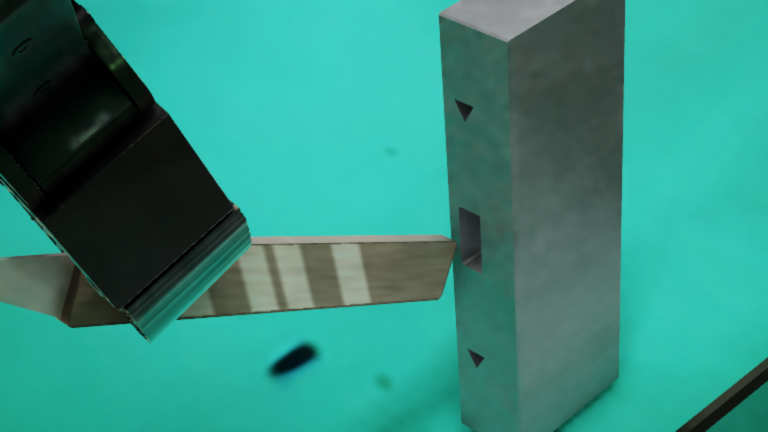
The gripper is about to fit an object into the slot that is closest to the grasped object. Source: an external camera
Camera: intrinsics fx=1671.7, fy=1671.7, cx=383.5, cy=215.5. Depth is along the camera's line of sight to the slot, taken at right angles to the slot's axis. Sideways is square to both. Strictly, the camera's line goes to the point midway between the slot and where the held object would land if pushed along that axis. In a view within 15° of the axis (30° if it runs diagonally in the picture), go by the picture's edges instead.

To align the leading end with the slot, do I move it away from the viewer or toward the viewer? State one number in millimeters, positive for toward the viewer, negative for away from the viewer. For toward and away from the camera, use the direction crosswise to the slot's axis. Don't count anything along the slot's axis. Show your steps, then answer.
Leading end at (442, 266), slot at (470, 240)
Gap along the axis ≈ 5.3 mm
Pushed straight in, it lands at (457, 255)
Its miss has a component of 19.7 px away from the viewer
Scale that way ≈ 2.44 px/mm
Offset = 19.7 / 2.44 = 8.1 mm
Final answer: 8.1

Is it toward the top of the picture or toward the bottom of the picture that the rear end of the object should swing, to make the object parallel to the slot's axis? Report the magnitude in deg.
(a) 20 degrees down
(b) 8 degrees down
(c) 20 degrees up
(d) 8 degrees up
a

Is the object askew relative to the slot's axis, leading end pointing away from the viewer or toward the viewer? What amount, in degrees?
away, 20 degrees

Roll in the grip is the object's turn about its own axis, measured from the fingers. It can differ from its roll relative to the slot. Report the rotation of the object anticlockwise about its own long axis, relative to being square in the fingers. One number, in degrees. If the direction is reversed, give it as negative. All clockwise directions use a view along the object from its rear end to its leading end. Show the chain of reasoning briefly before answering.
Across its leading end, its midline runs from (434, 295) to (450, 237)
Square in the fingers, that would run from (429, 292) to (455, 240)
So it's rolled about 13° anticlockwise
Final answer: 13

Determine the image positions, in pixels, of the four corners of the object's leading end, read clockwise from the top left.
(442, 233), (458, 240), (441, 299), (426, 291)

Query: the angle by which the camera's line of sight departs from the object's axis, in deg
40 degrees

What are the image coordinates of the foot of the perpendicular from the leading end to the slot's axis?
(455, 250)
